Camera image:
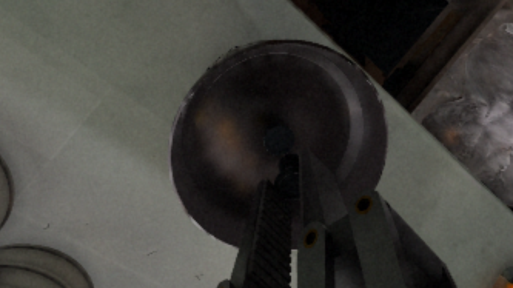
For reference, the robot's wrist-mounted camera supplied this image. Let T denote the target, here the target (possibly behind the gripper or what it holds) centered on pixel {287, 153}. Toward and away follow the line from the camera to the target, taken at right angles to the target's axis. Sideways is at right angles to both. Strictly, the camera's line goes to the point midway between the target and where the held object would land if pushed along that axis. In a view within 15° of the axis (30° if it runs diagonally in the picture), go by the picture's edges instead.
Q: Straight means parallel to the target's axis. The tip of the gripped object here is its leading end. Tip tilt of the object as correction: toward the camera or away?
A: As correction, the tip should be tilted 13° away from the camera.

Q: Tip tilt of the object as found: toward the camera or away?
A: As found, the tip is tilted 13° toward the camera.

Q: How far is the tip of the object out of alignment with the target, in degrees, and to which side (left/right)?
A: 10 degrees, right

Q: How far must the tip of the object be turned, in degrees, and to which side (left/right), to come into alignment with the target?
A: 10 degrees, left

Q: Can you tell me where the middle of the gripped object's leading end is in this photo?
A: (290,163)

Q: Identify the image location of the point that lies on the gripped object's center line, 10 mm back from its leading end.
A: (293,175)

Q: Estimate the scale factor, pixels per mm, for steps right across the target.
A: 1.4

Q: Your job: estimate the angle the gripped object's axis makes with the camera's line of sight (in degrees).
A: 46

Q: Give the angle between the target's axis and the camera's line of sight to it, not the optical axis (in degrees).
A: 30

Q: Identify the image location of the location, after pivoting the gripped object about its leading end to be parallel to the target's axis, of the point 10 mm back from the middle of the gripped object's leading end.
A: (294,171)

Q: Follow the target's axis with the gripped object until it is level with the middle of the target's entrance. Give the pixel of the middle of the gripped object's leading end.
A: (286,153)

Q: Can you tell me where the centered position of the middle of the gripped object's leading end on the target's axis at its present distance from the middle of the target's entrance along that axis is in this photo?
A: (291,163)
